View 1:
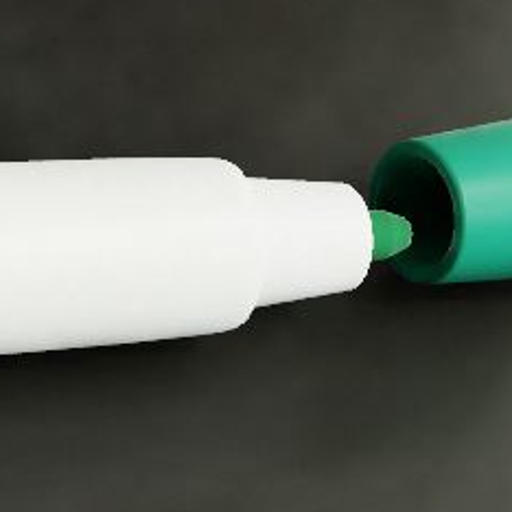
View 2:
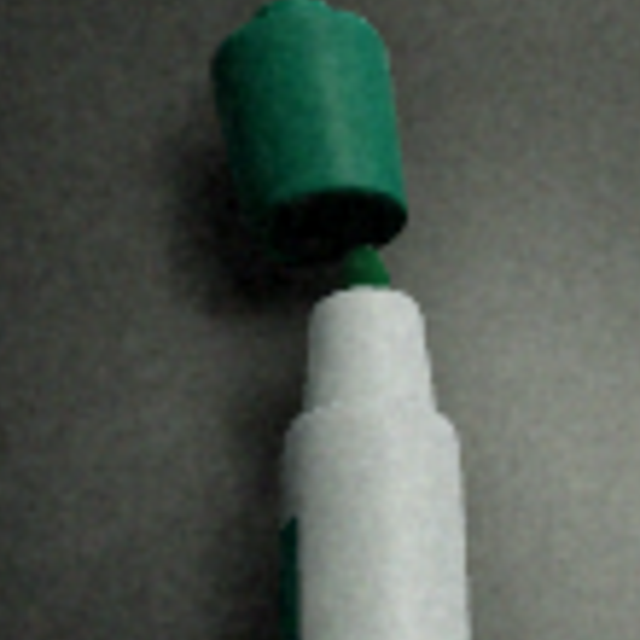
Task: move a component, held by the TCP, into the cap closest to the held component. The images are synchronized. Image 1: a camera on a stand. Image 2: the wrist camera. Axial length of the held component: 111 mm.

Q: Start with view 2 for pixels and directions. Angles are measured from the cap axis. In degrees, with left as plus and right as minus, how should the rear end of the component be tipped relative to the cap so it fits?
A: -6°

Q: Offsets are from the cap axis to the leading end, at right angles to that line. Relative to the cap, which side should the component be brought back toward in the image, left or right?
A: Left

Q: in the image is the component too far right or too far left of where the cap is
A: too far right
